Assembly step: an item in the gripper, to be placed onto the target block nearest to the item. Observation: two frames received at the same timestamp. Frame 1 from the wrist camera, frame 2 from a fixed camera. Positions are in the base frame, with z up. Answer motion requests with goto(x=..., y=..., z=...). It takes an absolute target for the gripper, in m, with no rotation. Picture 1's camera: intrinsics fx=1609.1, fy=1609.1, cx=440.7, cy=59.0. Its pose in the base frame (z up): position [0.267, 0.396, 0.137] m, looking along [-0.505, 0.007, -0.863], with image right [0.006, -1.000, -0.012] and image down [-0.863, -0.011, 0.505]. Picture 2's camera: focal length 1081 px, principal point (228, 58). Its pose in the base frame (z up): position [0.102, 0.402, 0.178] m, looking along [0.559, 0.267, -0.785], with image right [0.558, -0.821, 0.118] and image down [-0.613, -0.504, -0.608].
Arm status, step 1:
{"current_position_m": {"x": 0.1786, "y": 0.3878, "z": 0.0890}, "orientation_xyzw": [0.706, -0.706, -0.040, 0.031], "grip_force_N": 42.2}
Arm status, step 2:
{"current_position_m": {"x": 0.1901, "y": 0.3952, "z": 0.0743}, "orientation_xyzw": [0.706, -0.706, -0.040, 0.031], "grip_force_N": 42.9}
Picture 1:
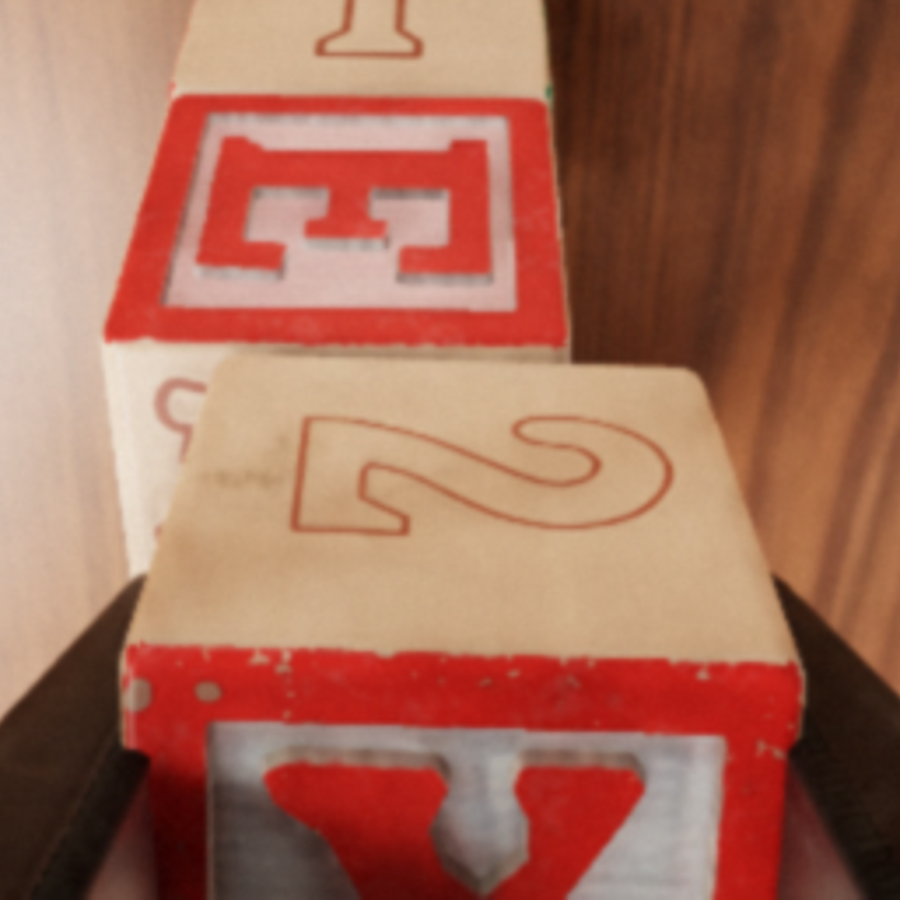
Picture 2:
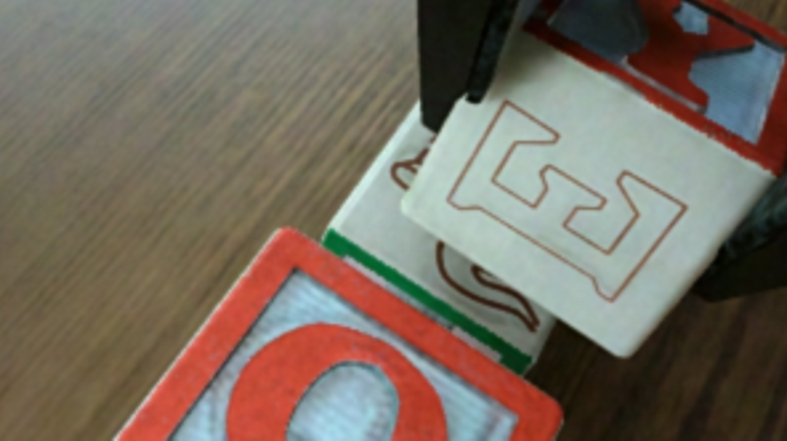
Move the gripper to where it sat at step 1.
goto(x=0.1786, y=0.3878, z=0.0890)
